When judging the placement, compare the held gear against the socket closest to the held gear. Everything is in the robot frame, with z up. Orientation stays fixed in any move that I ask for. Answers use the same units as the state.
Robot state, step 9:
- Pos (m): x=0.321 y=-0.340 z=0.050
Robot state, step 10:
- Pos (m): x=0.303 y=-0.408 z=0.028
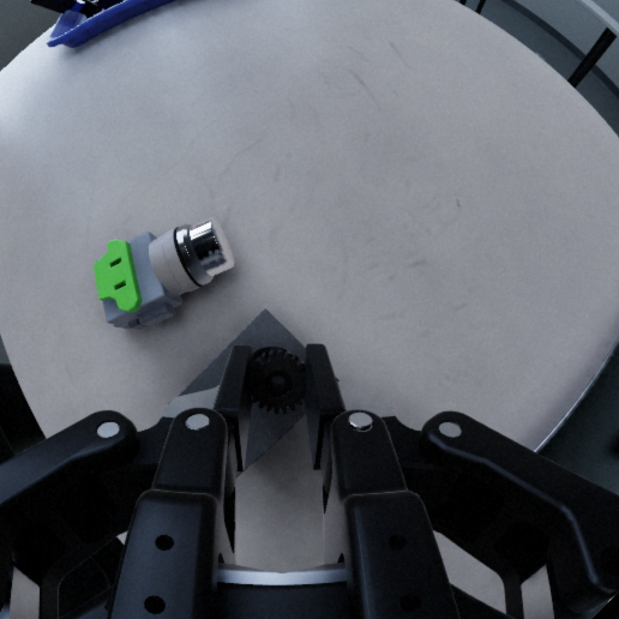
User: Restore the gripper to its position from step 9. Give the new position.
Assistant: x=0.321 y=-0.340 z=0.050

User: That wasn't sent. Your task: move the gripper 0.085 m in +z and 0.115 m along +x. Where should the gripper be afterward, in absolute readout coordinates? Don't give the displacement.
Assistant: x=0.418 y=-0.408 z=0.113
